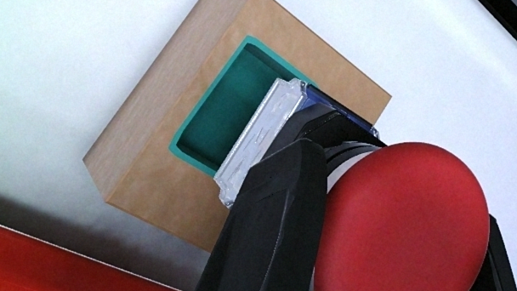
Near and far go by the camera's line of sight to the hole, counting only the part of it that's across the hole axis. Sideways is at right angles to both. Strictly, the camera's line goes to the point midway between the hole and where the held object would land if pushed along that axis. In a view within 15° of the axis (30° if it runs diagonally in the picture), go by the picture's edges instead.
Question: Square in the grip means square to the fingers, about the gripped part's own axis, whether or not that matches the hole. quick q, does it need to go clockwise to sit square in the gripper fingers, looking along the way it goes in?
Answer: no
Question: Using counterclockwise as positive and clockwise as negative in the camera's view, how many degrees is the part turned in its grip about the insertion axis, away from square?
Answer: -6°
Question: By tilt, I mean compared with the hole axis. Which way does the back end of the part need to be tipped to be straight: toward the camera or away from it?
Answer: The back end needs to be tipped away from the camera.
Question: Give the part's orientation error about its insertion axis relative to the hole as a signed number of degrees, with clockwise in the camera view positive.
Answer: -3°
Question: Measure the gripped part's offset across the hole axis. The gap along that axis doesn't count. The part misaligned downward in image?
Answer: Yes
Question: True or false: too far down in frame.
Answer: True
